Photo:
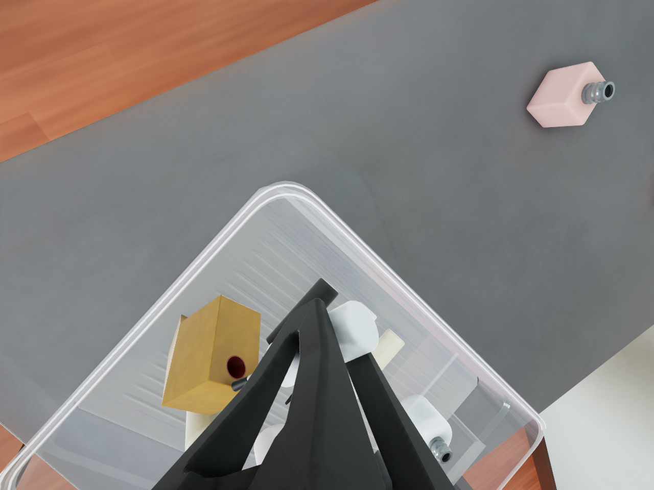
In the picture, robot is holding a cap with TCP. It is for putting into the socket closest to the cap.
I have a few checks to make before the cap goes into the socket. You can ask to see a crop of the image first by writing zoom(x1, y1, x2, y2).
zoom(170, 330, 280, 440)
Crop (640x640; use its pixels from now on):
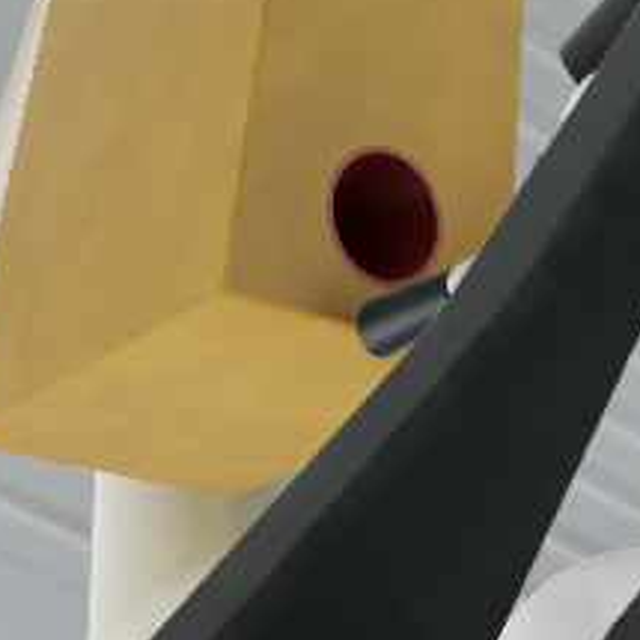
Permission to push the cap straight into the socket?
No. Move the cap 7.4 mm toward the top of the picture and 6.3 mm to the far side. Then slide it straight in.
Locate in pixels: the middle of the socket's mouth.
[386, 215]
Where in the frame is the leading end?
[380, 328]
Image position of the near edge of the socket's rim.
[338, 238]
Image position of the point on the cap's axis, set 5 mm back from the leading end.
[421, 307]
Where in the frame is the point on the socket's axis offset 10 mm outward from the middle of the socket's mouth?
[468, 172]
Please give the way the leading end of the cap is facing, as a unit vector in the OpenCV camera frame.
[-0.74, 0.49, 0.46]
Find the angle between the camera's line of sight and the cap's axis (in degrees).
39.5°
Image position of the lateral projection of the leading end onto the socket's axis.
[400, 208]
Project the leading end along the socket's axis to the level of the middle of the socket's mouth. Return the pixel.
[365, 335]
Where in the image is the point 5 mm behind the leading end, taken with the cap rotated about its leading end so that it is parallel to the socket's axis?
[422, 306]
